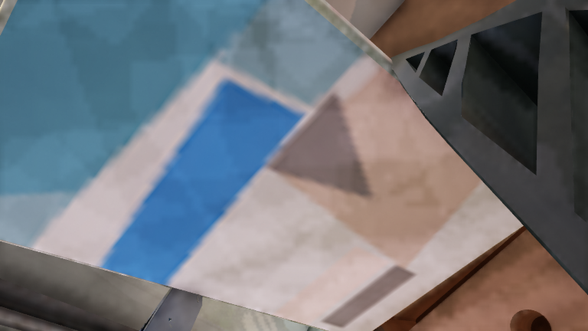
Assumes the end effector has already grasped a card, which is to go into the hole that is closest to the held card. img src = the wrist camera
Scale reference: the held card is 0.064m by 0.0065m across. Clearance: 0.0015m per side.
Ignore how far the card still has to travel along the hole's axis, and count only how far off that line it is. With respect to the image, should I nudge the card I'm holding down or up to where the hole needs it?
up

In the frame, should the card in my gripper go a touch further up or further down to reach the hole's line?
up

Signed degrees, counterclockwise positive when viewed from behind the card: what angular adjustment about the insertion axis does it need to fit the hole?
+8

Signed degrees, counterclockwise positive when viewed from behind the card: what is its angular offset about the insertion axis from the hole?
-8

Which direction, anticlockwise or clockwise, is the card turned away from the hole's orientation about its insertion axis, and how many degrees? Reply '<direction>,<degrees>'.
clockwise,8

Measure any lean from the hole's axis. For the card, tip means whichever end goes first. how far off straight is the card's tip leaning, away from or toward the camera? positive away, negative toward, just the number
-15°

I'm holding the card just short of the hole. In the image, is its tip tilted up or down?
Down

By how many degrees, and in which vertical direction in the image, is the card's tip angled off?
2° down
